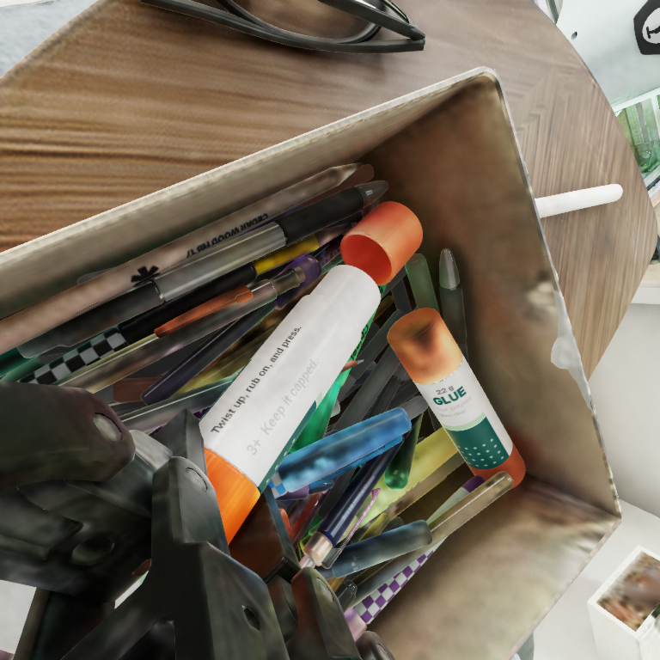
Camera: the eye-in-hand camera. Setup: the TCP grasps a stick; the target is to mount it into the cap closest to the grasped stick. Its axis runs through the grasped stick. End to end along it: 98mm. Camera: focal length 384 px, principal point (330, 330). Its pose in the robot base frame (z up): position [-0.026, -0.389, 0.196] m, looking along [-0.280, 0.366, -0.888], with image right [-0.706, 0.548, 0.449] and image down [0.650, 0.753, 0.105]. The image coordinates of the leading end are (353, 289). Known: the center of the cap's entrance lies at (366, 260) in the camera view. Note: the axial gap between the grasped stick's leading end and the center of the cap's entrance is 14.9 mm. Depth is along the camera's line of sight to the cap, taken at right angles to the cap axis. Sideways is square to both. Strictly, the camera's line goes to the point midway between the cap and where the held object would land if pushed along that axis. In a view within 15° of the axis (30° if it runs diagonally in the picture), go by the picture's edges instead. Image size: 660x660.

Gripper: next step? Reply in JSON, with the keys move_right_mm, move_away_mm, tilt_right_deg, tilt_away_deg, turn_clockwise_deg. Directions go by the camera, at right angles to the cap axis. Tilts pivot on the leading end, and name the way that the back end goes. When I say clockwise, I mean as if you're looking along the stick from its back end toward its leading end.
{"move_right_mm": -4.3, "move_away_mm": -0.1, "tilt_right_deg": -5, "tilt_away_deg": 5, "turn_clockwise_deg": 0}

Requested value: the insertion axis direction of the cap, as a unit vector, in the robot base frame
[-0.97, 0.00, -0.22]

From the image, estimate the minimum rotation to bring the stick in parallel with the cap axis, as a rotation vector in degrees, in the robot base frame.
[1, 7, -2]
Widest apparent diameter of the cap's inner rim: 59 px
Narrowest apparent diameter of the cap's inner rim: 38 px
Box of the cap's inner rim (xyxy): [342, 234, 391, 283]
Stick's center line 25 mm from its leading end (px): (320, 333)
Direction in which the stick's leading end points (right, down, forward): [0.49, -0.68, 0.54]
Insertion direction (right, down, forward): [0.59, -0.66, 0.47]
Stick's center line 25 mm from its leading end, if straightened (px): (314, 331)
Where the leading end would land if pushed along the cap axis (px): (373, 267)
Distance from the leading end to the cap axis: 4.3 mm
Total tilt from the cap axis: 7°
